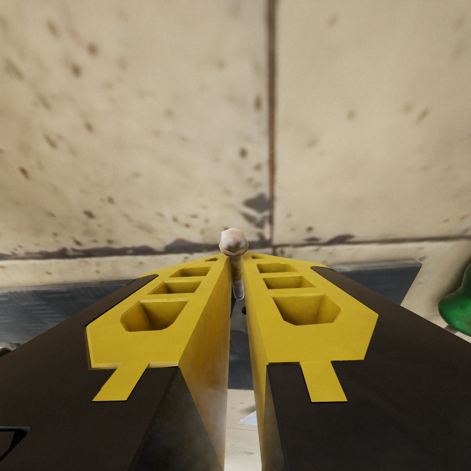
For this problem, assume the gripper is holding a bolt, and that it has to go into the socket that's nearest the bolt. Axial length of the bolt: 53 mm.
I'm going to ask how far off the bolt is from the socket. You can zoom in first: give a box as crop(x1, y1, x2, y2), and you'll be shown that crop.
crop(200, 230, 310, 340)
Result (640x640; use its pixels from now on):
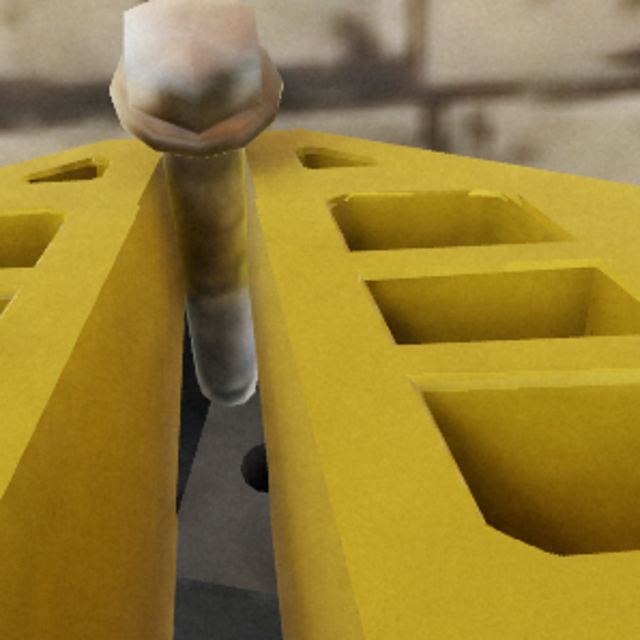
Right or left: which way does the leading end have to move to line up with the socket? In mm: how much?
right, 2.4 mm
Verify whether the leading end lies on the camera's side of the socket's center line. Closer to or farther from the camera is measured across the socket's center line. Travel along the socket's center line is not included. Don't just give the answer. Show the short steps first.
Leading end at x=227, y=378, socket at x=269, y=467
Gap along the axis ≈ 19.6 mm
Pushed straight in, it lands at x=254, y=491
Its miss has a component of 19.6 px towards the camera
Scale that way ≈ 7.91 px/mm
Offset = 19.6 / 7.91 = 2.5 mm
=> yes
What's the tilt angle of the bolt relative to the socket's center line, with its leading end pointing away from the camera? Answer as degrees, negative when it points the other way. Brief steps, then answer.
If it were straight, the bolt would be seen about 39° from end-on
It's seen about 23° from end-on
Its rear end leans 39 - 23 = 16° towards the camera, so its leading end points away from the camera
=> 16
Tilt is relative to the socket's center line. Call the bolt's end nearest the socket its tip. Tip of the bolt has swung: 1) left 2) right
1
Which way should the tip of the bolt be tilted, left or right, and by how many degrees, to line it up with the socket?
Right, 3 degrees
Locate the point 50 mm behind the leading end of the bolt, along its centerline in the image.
x=193, y=63
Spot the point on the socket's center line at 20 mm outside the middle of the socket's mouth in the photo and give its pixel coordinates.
x=244, y=352
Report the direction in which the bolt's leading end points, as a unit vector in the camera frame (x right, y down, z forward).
[0.06, 0.68, 0.73]
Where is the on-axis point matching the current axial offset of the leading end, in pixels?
x=245, y=354
